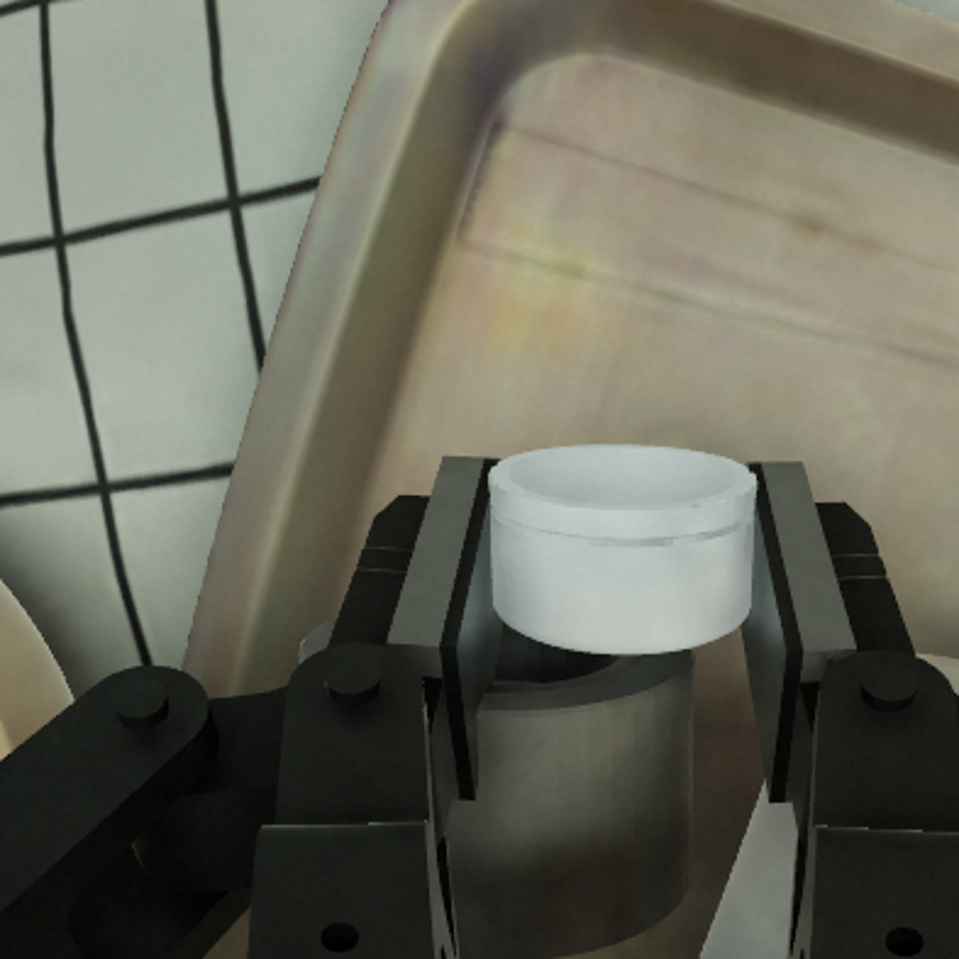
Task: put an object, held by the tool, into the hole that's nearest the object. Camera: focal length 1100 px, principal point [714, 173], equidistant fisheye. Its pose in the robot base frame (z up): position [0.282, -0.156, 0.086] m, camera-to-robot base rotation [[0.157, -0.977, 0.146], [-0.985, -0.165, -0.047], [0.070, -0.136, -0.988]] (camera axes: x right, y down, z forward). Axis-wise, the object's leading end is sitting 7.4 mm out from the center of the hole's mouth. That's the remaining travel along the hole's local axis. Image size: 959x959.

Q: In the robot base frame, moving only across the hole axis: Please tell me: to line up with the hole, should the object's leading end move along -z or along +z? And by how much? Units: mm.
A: -z, 7.1 mm
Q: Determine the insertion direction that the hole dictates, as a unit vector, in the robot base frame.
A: [-0.99, -0.14, 0.00]
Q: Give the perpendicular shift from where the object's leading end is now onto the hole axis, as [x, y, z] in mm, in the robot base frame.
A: [-2.2, 15.5, -7.1]
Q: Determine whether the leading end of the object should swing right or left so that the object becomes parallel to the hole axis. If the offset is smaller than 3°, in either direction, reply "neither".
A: neither
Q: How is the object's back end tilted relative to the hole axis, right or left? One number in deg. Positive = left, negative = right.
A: 0
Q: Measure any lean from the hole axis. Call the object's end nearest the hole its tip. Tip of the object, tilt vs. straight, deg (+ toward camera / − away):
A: -6°
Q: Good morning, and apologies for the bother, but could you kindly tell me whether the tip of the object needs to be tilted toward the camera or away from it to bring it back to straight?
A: Toward
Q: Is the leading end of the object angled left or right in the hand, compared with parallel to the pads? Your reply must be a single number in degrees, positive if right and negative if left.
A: 0
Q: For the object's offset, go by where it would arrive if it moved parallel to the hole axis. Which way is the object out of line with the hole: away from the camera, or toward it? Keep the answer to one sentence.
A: It is out of line toward the camera.
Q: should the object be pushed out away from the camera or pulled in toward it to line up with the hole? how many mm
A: pushed out away from the camera, 8.2 mm
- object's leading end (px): [621, 608]
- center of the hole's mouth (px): [496, 645]
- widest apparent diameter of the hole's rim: 252 px
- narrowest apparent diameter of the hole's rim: 71 px
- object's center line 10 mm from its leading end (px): [622, 528]
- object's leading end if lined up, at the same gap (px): [496, 589]
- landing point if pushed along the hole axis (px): [621, 667]
